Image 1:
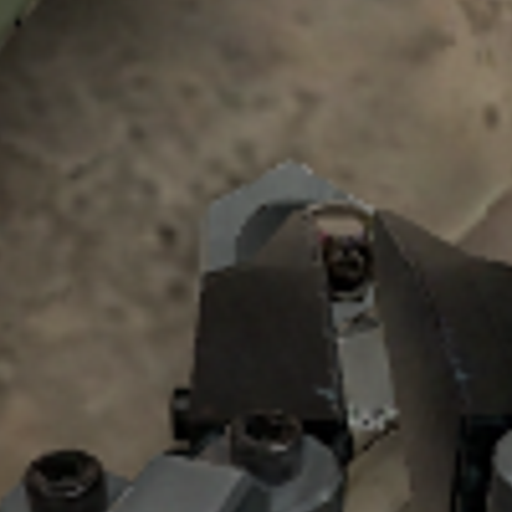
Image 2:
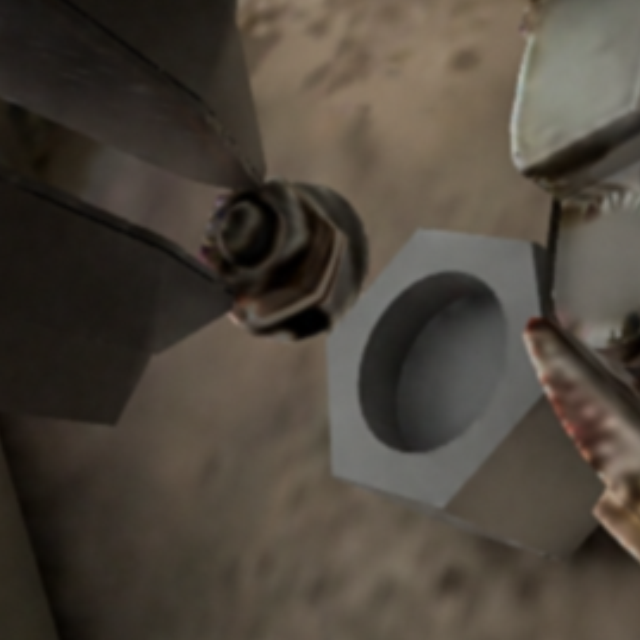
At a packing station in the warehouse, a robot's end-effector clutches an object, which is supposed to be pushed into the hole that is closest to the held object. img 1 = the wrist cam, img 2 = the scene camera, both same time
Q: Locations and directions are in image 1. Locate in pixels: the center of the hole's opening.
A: (292, 255)

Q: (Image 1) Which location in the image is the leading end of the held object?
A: (333, 250)

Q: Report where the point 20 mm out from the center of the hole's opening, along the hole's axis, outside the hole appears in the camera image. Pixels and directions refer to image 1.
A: (316, 238)

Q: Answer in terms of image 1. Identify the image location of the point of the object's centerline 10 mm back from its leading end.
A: (345, 272)

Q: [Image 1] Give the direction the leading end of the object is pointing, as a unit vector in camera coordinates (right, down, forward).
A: [-0.06, -0.35, 0.94]

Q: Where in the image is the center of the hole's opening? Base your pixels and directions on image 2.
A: (430, 360)

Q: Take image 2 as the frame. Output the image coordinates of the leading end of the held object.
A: (293, 262)

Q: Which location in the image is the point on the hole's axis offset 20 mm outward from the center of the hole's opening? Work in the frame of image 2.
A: (291, 289)

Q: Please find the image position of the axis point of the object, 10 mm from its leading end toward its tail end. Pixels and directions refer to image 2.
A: (247, 232)

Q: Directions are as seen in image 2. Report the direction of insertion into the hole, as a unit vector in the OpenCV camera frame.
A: [0.64, 0.41, 0.65]

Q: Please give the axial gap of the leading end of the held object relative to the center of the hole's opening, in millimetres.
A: 23 mm

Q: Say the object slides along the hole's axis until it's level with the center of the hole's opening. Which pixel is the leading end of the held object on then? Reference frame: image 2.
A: (451, 346)

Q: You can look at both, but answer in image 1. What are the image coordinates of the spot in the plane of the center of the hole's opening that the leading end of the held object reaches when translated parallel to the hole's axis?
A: (303, 268)

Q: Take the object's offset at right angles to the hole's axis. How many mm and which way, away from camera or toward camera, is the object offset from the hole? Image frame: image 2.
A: 2 mm toward the camera.

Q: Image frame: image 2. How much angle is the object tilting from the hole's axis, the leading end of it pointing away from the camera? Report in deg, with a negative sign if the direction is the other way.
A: 24

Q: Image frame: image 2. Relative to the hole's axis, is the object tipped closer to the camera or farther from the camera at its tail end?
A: Closer

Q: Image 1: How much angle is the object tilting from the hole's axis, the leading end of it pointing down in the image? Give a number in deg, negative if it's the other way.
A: -24

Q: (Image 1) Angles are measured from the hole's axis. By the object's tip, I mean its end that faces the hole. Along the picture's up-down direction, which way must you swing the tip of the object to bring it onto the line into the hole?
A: Downward
